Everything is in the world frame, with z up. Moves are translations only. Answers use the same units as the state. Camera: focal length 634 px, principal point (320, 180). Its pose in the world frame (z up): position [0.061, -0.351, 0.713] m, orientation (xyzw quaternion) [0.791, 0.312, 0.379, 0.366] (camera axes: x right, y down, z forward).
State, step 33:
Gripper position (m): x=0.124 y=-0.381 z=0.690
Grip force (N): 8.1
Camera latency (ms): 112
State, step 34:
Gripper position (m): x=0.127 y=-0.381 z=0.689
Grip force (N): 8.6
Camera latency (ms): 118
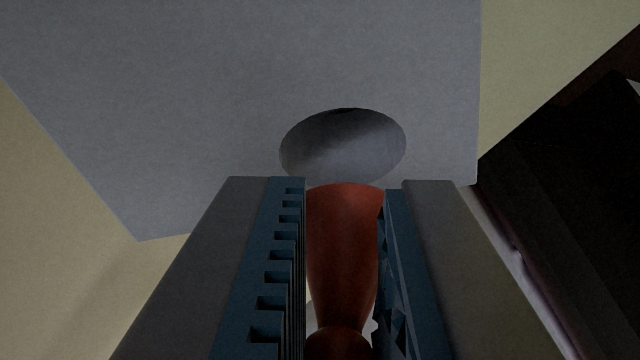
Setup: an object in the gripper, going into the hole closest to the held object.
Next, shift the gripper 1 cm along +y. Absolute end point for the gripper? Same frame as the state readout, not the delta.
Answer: x=0.127 y=-0.371 z=0.689
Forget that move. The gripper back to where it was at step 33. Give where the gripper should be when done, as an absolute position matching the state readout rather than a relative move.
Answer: x=0.124 y=-0.381 z=0.690
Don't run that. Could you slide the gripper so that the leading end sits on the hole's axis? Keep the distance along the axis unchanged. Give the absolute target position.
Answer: x=0.126 y=-0.380 z=0.689
